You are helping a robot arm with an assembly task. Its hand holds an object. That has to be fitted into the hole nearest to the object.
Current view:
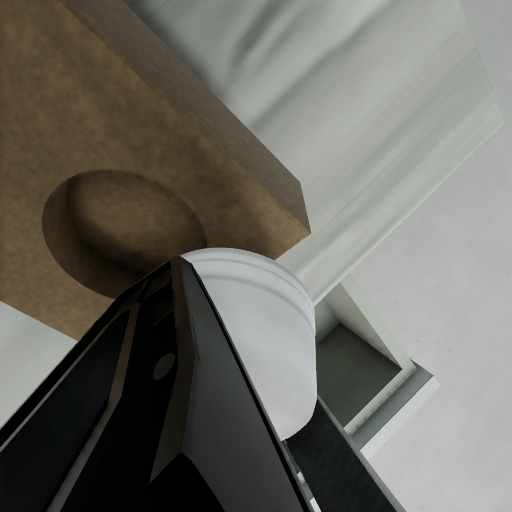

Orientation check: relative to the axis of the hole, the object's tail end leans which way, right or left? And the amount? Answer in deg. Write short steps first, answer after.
Leading end at (231, 310)
10 mm back along its center line: (223, 352)
If it were straight, that would be at (228, 350)
The difference has a component of 4.5 px left
At about 5.55 px/mm, that's 4.5 / 5.55 = 0.8 mm
Its tail end leans asin(0.8 / 10) = 5° that way, so its leading end points right
=> left, 5°
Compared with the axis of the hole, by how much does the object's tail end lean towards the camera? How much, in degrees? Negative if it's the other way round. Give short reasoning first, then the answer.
Leading end at (231, 310)
10 mm back along its center line: (223, 352)
If it were straight, that would be at (228, 350)
The difference has a component of 3.6 px away from the camera
At about 3.75 px/mm, that's 3.6 / 3.75 = 1.0 mm
Its tail end leans asin(1.0 / 10) = 6° that way, so its leading end points towards the camera
=> -6
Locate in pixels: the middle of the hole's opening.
(126, 245)
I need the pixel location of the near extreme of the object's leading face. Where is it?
(257, 252)
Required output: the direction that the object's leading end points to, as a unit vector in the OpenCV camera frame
[0.11, -0.65, 0.75]
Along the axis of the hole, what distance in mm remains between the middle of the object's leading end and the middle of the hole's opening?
15.2 mm
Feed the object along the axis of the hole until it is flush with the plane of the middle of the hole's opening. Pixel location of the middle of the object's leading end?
(235, 262)
